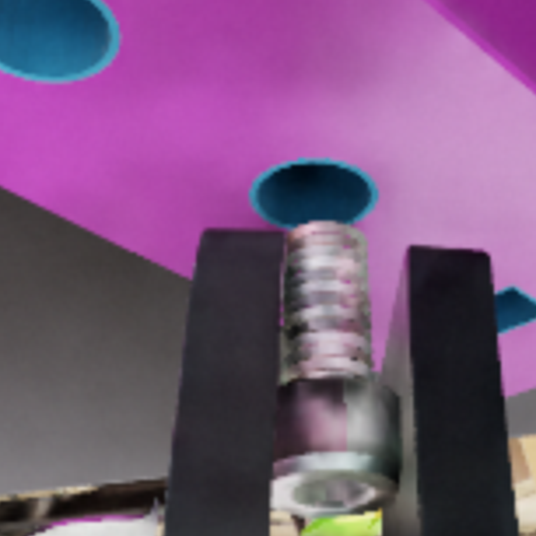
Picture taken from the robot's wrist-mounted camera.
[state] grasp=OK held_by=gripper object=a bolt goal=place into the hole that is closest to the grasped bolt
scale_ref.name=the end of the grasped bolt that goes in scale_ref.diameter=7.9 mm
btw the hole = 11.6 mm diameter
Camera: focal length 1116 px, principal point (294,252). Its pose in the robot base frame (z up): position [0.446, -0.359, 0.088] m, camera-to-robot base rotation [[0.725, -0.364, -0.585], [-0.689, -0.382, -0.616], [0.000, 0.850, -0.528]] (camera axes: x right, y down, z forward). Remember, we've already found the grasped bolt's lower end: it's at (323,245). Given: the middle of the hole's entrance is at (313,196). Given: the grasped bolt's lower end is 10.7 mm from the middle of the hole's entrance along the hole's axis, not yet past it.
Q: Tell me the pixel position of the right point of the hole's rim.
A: (371,196)
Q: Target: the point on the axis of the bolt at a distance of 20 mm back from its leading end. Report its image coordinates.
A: (330,452)
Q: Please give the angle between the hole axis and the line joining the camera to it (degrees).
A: 55.3 degrees
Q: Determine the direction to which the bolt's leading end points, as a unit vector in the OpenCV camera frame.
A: [-0.01, -0.85, 0.53]
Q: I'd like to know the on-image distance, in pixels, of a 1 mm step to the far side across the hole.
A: 5.6
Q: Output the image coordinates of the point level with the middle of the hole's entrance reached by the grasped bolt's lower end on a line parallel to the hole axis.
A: (322,151)
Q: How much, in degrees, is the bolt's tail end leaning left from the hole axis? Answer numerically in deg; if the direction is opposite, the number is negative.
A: -0.7
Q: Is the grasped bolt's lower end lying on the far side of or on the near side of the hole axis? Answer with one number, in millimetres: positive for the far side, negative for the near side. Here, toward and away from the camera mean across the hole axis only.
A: -8
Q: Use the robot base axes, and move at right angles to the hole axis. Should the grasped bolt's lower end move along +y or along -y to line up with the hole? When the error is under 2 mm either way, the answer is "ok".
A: -y
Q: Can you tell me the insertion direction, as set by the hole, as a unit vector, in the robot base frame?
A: [0.00, 0.00, -1.00]
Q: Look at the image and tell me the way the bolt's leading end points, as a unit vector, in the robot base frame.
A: [-0.01, 0.00, -1.00]
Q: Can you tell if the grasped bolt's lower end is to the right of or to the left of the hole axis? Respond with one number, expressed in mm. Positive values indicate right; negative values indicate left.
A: 1
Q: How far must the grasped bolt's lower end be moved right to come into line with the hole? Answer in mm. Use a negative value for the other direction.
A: -1
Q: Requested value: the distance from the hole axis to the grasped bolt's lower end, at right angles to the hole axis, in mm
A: 8 mm
